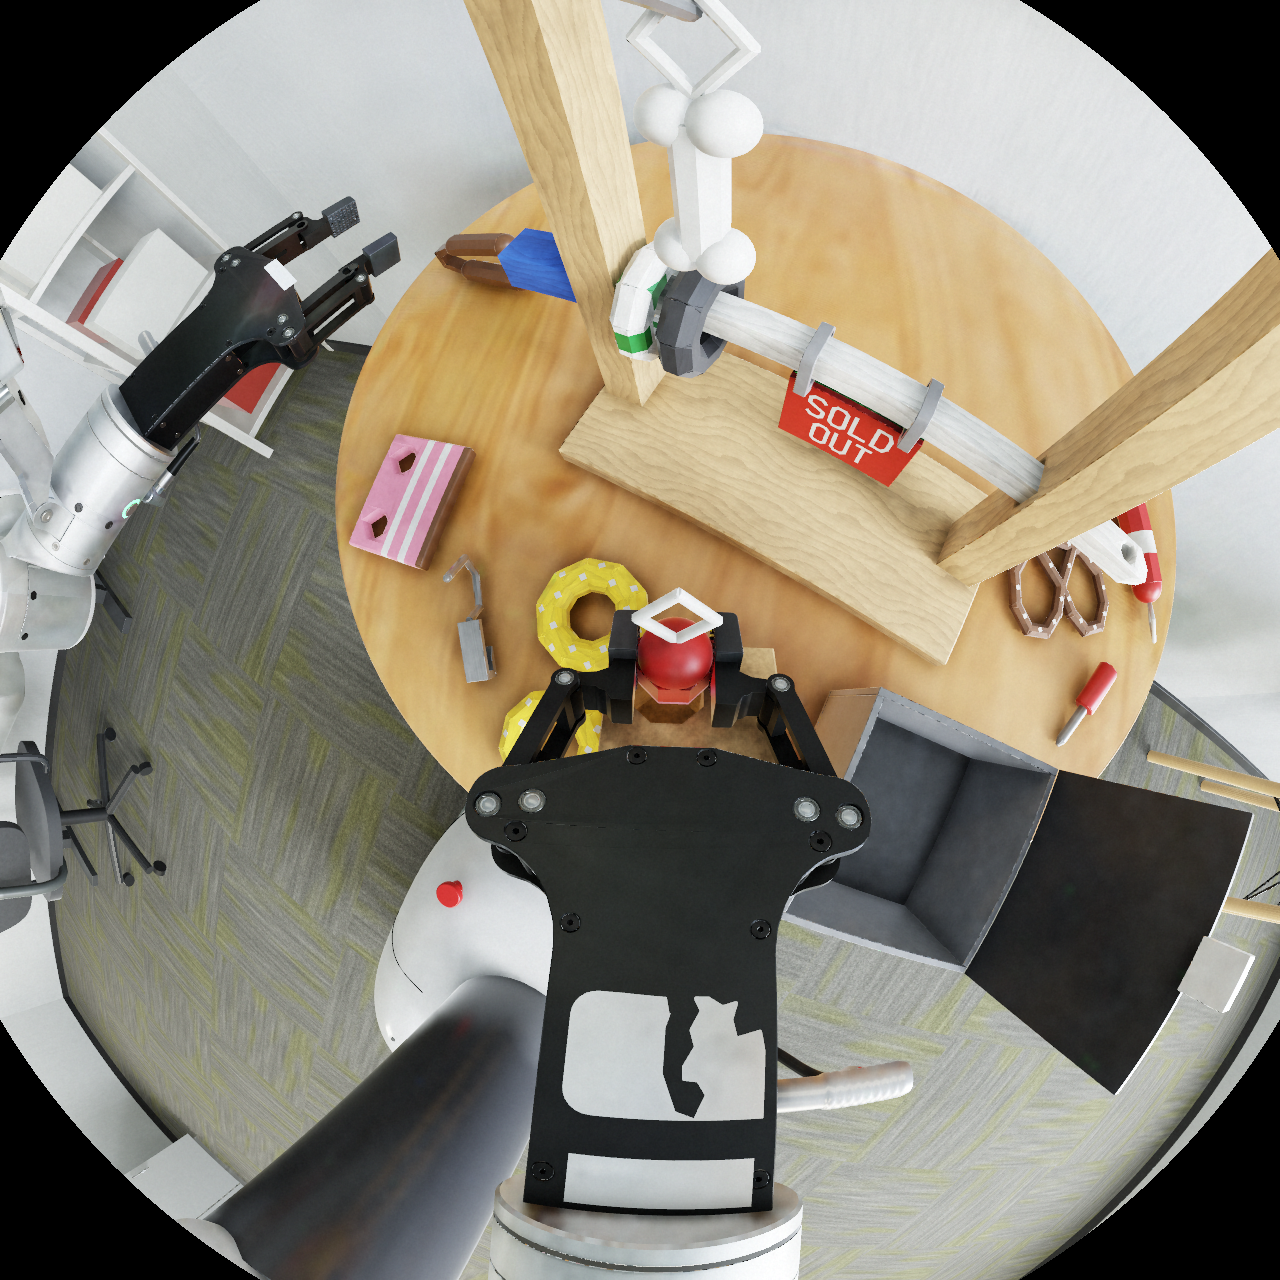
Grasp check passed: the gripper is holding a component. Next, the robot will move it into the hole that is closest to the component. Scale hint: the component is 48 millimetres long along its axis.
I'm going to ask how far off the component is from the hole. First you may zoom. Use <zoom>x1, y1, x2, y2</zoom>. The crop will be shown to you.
<zoom>530, 500, 810, 780</zoom>
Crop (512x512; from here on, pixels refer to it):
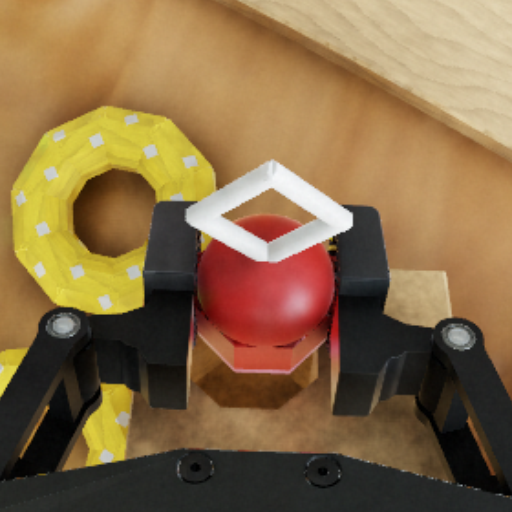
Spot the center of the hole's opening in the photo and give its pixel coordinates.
(251, 352)
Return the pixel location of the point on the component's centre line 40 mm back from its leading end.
(270, 199)
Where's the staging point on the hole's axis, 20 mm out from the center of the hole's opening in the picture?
(255, 278)
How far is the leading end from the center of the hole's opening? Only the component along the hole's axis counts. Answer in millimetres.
5.2 mm
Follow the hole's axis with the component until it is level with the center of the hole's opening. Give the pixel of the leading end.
(262, 330)
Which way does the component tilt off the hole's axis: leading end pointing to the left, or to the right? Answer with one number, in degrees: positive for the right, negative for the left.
0
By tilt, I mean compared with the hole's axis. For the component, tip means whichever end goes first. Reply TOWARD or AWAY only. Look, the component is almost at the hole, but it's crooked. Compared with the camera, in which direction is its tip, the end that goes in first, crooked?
AWAY
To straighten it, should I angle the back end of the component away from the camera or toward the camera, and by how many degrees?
Away from the camera, 16 degrees
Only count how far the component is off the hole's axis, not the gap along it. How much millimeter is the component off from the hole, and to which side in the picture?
1.7 mm to the right
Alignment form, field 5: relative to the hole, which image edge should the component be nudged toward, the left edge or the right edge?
Left edge
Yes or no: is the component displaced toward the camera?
No
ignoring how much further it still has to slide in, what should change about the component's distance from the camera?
make it closer
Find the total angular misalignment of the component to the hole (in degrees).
16 degrees
